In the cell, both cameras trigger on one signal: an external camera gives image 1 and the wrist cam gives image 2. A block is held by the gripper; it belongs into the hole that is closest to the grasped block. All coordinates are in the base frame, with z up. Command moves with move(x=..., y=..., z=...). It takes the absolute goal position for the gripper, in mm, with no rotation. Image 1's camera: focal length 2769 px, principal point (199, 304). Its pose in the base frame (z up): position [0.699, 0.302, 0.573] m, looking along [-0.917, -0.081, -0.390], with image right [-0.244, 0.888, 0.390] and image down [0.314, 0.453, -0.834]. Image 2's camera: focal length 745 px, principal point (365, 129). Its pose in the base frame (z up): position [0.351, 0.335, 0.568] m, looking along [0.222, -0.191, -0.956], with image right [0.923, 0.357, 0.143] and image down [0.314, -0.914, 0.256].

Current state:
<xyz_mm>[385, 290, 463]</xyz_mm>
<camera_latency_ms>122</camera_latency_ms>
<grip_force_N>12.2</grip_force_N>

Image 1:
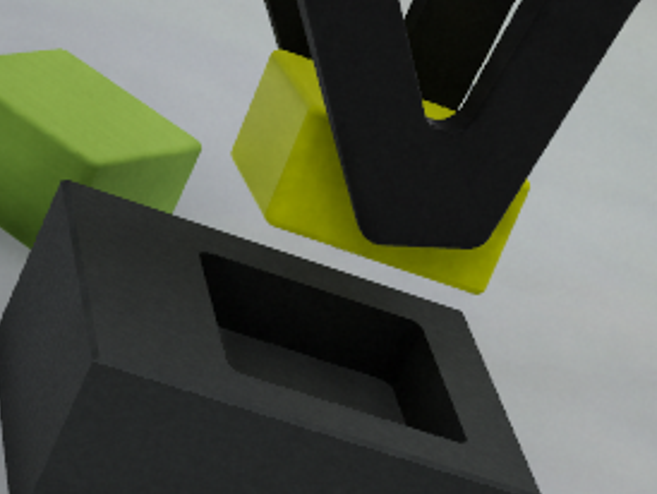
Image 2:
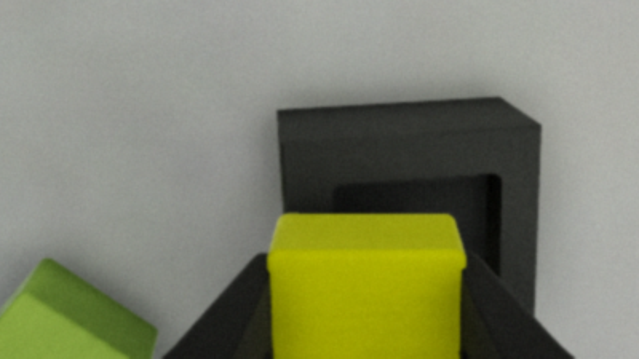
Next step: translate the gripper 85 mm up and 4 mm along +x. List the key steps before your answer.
Now at [385, 290, 463]
Move by [4, 0, 85]
x: 385 + 4 = 389
y: 290 + 0 = 290
z: 463 + 85 = 548
=> move(x=389, y=290, z=548)

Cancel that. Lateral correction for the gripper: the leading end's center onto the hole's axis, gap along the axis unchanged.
move(x=395, y=294, z=463)
